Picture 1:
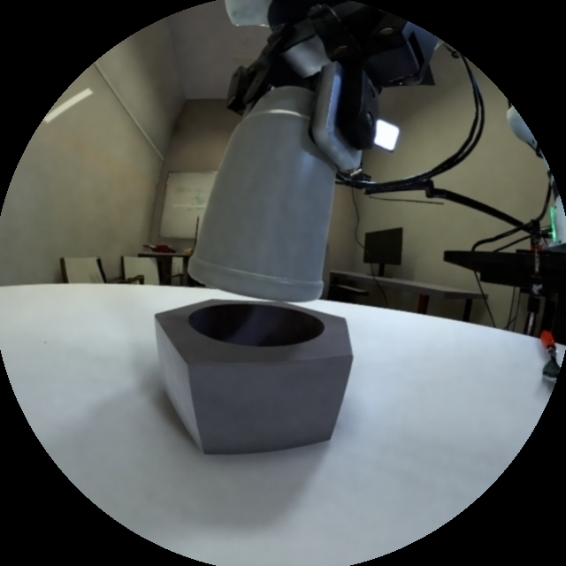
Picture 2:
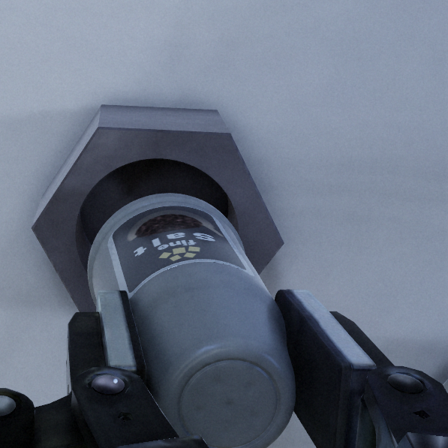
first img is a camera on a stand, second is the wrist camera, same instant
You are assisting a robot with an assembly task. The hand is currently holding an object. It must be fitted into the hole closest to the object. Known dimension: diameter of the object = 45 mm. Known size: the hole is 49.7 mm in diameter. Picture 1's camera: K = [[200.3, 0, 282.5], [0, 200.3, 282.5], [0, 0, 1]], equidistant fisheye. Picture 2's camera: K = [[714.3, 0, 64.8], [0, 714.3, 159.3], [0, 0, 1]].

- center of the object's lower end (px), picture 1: (254, 283)
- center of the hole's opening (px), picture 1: (256, 318)
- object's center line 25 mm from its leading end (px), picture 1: (269, 210)
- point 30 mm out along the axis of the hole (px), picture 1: (262, 236)
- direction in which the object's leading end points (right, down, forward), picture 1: [-0.20, 0.97, 0.14]
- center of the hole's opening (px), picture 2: (156, 236)
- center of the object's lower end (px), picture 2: (164, 266)
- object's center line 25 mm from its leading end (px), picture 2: (181, 303)
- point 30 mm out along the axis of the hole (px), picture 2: (160, 279)
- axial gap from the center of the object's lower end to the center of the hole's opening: 14 mm
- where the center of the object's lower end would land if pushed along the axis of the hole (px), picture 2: (162, 247)
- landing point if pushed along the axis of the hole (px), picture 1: (252, 321)

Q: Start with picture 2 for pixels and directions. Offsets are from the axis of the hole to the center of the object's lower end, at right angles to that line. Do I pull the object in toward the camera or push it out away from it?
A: Pull it in toward the camera, 4 mm.

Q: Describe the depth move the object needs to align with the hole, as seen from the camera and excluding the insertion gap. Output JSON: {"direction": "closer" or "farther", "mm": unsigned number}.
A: {"direction": "closer", "mm": 4}

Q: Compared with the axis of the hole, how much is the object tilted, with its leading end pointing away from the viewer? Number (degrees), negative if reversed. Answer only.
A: 2

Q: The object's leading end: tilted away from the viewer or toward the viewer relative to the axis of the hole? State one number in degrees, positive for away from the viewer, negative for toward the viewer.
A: 2

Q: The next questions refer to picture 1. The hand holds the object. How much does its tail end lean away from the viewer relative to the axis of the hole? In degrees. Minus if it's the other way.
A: -3

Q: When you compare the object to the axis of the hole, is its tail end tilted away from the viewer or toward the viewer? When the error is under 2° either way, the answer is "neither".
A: toward
